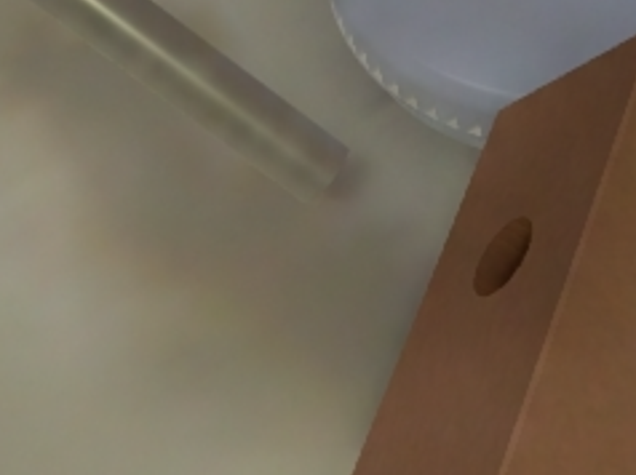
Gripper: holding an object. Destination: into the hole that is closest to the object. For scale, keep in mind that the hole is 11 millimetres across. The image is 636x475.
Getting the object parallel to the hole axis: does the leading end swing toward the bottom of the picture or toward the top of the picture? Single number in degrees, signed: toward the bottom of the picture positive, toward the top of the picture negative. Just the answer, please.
-5
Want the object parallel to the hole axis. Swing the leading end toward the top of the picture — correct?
yes
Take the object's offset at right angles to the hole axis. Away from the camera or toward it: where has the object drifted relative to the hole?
Toward it
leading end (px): (326, 175)
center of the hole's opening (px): (502, 256)
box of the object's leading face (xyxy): [305, 147, 348, 204]
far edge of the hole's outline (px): (486, 247)
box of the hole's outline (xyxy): [473, 217, 532, 296]
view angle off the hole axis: 67°
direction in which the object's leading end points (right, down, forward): [0.80, 0.59, 0.10]
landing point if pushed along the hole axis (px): (496, 279)
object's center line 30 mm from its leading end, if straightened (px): (105, 40)
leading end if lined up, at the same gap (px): (335, 153)
